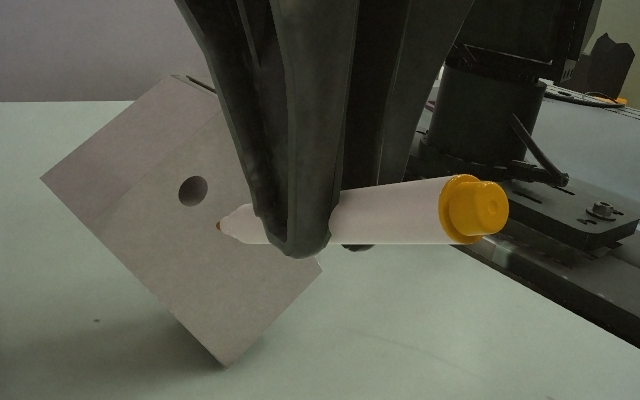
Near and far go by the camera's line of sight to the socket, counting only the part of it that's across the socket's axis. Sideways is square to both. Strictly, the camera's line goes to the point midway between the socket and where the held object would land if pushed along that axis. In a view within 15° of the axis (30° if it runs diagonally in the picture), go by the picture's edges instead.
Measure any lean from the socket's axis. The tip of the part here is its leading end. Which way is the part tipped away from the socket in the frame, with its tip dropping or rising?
dropping
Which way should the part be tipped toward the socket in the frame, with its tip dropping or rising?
rising
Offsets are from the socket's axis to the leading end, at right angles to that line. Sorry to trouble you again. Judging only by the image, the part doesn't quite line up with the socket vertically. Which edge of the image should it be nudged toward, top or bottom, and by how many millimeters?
Top, 3.1 mm
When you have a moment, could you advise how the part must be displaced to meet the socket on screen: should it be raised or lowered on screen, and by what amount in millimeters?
Raised, 3.1 mm
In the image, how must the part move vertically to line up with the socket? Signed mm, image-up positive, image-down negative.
+3.1 mm
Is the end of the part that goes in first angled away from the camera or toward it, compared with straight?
away
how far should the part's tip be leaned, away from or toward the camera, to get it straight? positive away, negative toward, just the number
-25°
